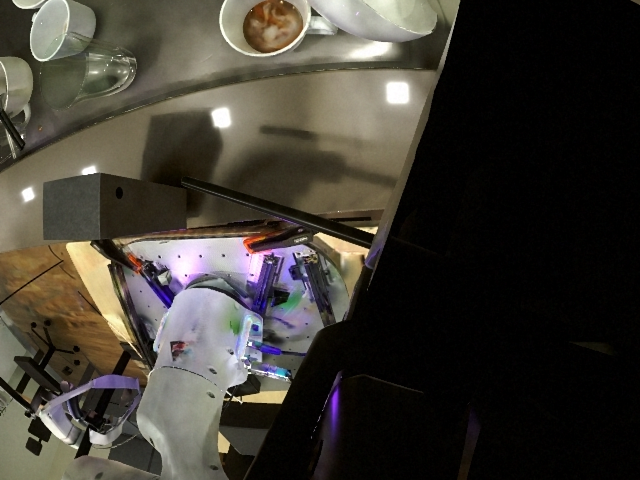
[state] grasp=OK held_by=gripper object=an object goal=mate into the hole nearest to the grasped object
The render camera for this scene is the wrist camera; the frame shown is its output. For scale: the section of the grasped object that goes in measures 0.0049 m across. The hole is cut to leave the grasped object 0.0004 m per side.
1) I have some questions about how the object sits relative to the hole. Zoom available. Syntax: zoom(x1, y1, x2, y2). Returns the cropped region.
zoom(90, 80, 270, 260)
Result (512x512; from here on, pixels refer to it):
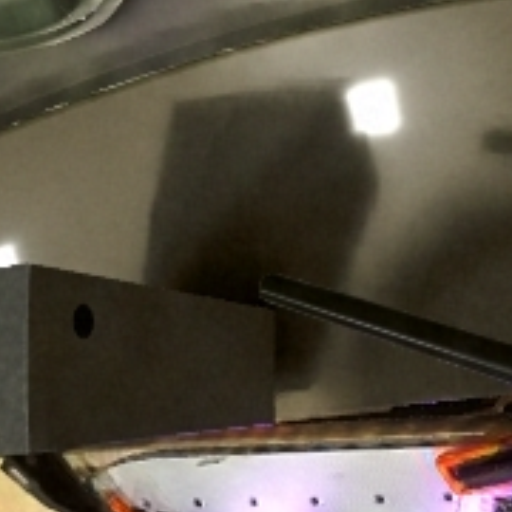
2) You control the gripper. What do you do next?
Swing the object's rear end 16 degrees toward the top of the picture and 13 degrees to the far side, pivoting on its leading end. Move the object 0.003 m toward the bottom of the picture and 0.007 m to the near side. Then guide it straight in.
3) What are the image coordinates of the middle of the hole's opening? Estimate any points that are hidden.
[83, 321]
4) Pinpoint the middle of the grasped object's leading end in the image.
[265, 285]
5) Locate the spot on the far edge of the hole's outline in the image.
[93, 320]
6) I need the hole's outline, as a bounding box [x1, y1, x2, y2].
[72, 303, 93, 339]
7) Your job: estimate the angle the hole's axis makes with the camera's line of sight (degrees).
51 degrees
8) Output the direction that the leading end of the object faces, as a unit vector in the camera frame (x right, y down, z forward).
[-0.94, -0.32, 0.13]
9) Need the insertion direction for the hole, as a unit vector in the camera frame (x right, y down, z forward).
[-1.00, 0.00, -0.02]
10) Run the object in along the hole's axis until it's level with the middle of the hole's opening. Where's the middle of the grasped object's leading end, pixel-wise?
[106, 298]
